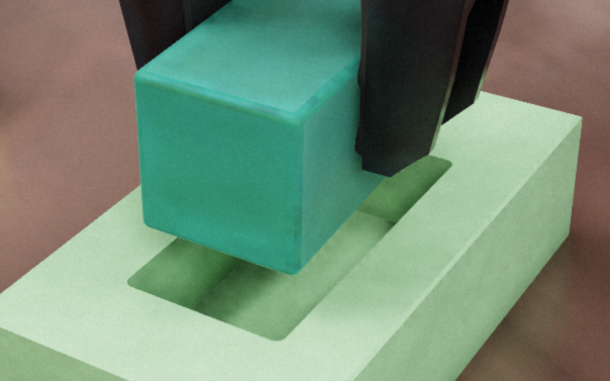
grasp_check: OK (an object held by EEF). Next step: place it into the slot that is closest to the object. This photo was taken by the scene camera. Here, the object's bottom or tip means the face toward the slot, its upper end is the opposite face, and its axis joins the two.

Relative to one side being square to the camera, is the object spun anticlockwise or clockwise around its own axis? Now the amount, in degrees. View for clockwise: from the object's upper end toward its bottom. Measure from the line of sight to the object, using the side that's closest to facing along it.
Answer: 28° clockwise
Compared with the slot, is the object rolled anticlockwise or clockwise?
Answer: anticlockwise
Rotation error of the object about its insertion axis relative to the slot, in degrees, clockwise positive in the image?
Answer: -2
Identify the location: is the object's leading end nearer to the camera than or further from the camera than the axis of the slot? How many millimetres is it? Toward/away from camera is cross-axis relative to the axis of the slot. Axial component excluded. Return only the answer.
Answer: 5.8 mm further
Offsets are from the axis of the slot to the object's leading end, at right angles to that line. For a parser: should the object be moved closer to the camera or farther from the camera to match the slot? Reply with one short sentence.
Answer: It should be moved closer to the camera.
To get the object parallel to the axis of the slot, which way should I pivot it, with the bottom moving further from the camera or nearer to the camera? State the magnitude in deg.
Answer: 1° nearer
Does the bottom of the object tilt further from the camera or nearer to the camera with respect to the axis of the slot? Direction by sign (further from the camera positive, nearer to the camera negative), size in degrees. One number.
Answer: 1
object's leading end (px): (305, 164)
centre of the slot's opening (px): (298, 219)
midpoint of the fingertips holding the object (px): (305, 117)
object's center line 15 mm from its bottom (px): (306, 89)
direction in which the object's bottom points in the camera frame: [0.01, 0.84, 0.55]
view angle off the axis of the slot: 57°
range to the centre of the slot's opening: 24.4 cm
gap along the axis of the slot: 7.5 mm
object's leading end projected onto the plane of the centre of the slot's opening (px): (305, 201)
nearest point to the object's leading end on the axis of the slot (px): (298, 182)
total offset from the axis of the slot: 5.9 mm
